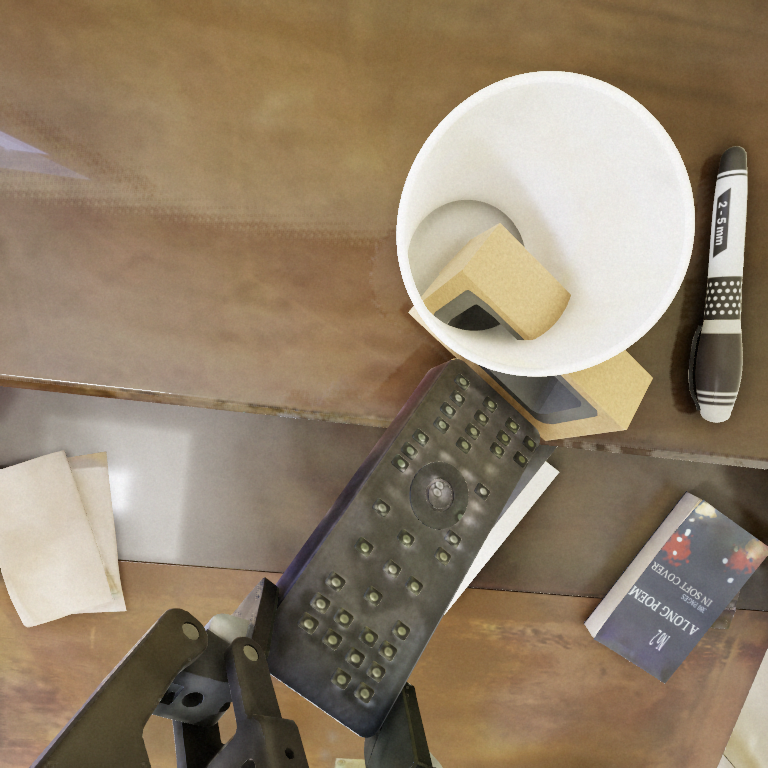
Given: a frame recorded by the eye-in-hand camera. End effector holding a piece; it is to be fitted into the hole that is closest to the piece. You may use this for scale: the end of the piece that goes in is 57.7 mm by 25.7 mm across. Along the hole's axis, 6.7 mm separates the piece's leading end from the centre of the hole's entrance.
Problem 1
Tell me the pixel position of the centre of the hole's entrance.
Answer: x=510, y=363
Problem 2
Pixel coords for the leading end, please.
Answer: x=487, y=398
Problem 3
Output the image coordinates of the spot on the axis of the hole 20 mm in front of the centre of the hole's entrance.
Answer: x=487, y=398
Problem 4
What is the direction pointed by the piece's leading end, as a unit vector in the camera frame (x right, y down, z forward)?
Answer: [0.56, -0.74, 0.38]
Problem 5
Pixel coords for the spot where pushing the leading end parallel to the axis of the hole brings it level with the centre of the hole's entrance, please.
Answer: x=494, y=388
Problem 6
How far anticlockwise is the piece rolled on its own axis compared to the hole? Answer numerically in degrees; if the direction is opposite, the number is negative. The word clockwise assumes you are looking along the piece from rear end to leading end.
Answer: -1
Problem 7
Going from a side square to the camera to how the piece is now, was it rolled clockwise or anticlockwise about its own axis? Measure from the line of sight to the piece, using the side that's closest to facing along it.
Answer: clockwise
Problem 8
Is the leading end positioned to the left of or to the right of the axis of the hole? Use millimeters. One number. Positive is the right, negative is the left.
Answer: -0.1
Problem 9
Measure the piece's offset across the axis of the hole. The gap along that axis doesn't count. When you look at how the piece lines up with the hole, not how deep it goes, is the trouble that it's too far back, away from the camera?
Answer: Yes
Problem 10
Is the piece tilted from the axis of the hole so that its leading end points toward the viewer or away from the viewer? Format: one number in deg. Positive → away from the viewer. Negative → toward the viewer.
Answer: -1
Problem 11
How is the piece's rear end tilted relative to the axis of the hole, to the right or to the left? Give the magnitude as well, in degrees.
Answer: right, 1 degree
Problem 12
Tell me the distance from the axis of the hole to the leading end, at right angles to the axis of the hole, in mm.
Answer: 25.3 mm
